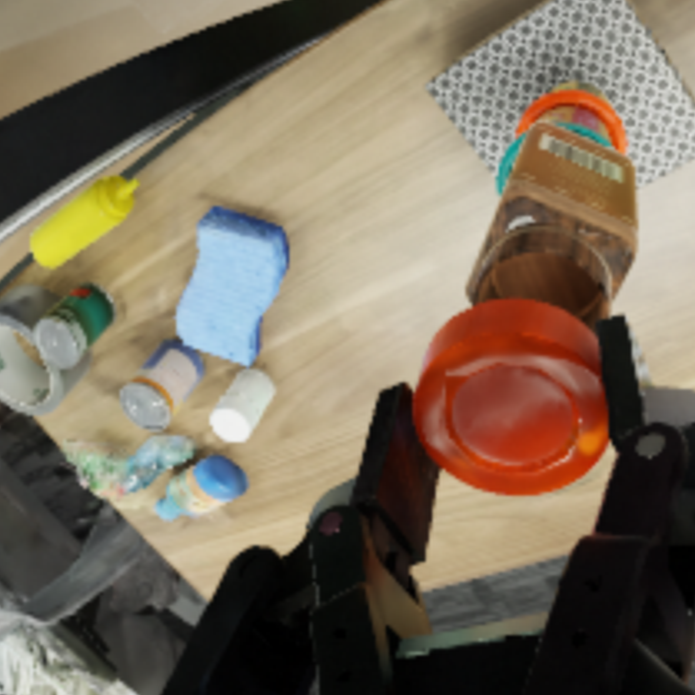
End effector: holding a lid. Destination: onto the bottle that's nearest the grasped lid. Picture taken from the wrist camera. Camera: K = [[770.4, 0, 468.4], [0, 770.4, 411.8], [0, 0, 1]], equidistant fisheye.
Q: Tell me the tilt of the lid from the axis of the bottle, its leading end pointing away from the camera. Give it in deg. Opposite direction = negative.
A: +3

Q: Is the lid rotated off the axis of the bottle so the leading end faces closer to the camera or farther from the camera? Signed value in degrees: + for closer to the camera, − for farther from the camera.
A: -3

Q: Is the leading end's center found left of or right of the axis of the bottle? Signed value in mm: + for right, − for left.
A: -2

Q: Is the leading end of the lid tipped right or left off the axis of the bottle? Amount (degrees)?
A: Left, 3 degrees

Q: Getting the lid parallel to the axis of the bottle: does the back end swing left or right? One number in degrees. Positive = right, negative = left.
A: -3
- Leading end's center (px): [517, 384]
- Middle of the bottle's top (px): [541, 309]
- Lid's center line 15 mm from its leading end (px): [512, 421]
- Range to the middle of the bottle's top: 20.8 cm
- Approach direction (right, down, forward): [0.17, -0.60, 0.78]
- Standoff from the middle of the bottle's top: 36 mm
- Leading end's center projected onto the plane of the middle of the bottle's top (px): [533, 308]
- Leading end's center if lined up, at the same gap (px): [526, 384]
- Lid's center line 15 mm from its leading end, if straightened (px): [508, 423]
